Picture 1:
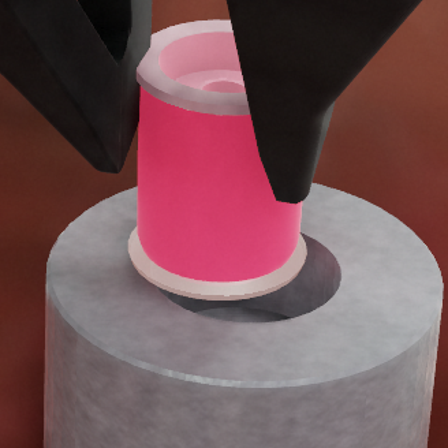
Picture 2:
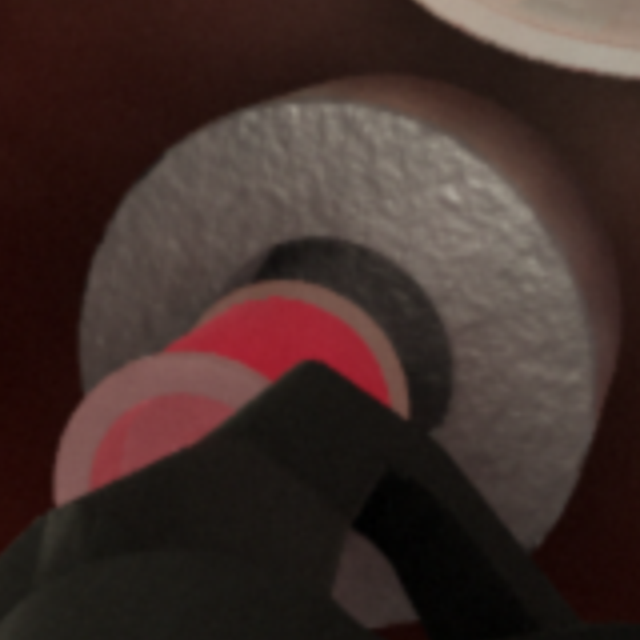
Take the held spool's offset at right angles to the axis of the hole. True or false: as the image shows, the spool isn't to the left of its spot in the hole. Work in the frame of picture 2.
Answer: False
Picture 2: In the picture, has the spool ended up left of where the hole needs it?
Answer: Yes
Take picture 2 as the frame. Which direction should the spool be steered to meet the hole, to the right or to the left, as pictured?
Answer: It should be steered to the right.
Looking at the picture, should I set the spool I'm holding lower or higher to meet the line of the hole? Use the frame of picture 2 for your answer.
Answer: higher
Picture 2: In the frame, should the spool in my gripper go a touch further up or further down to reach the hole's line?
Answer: up
